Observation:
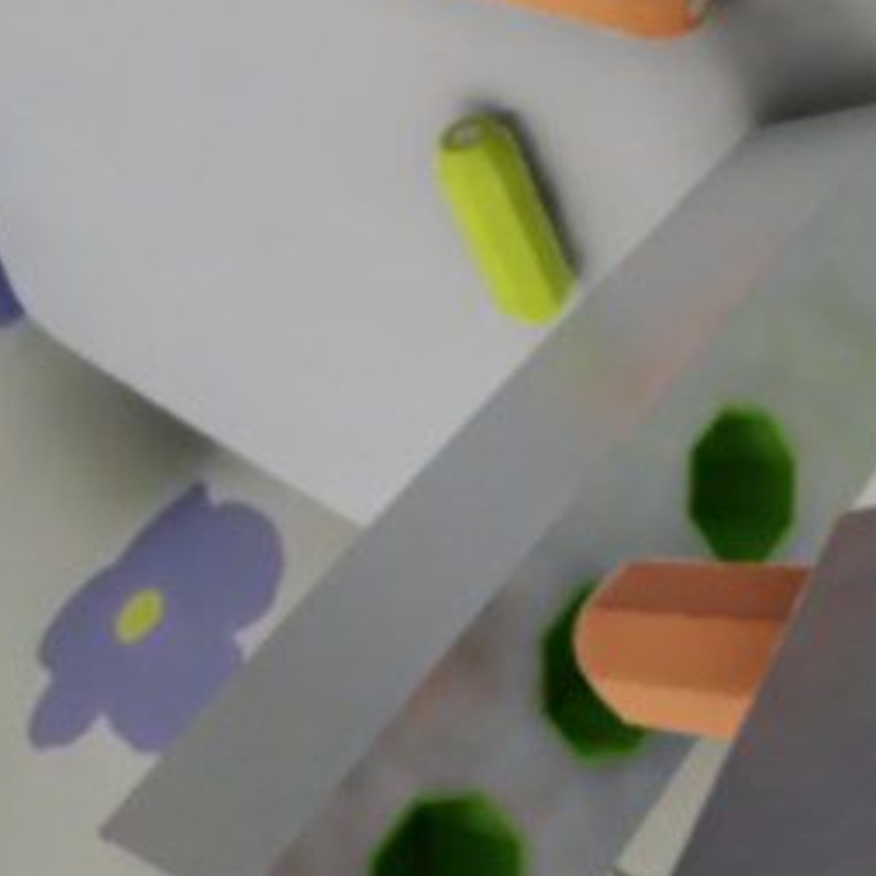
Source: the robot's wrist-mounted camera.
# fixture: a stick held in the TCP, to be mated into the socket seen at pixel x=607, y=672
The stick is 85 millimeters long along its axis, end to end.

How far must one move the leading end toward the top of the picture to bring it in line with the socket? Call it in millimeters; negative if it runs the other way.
-4.1
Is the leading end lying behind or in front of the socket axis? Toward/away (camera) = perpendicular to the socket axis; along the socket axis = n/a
In front
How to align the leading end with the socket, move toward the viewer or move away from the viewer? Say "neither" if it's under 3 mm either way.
Away
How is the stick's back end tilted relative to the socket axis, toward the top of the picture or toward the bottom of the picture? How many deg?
0°
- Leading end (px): [611, 636]
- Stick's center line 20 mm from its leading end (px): [748, 650]
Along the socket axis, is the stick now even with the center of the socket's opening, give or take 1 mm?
No
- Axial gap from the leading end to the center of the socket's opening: 13.9 mm
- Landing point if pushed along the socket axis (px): [529, 627]
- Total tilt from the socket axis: 0°
